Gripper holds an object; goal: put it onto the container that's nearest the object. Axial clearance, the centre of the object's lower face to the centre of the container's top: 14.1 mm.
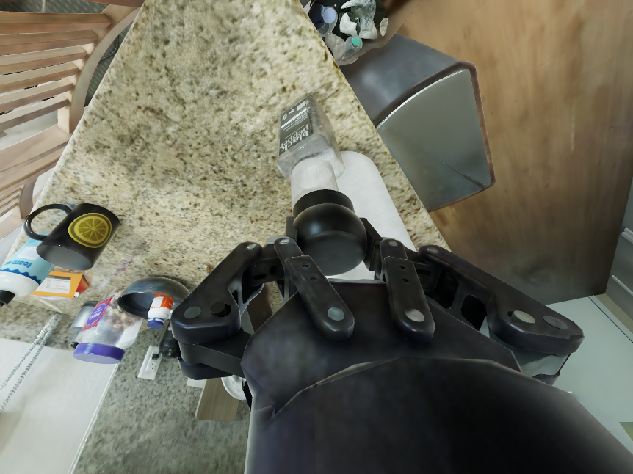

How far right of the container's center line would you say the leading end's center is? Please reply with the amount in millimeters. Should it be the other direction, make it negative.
+4.1
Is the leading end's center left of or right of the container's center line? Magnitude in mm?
right, 4.1 mm
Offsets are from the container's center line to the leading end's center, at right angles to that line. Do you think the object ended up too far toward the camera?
Yes
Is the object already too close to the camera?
Yes
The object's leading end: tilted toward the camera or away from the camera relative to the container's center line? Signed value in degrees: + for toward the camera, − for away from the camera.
-4
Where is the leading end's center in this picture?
[322, 213]
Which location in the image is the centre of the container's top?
[316, 205]
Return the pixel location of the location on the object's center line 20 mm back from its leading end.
[325, 232]
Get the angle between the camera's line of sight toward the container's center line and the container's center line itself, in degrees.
45°
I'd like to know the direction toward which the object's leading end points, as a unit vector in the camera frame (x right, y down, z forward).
[0.03, -0.65, 0.75]
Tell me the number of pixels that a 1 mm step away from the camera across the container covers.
0.8
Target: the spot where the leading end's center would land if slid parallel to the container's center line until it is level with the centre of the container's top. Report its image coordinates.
[320, 201]
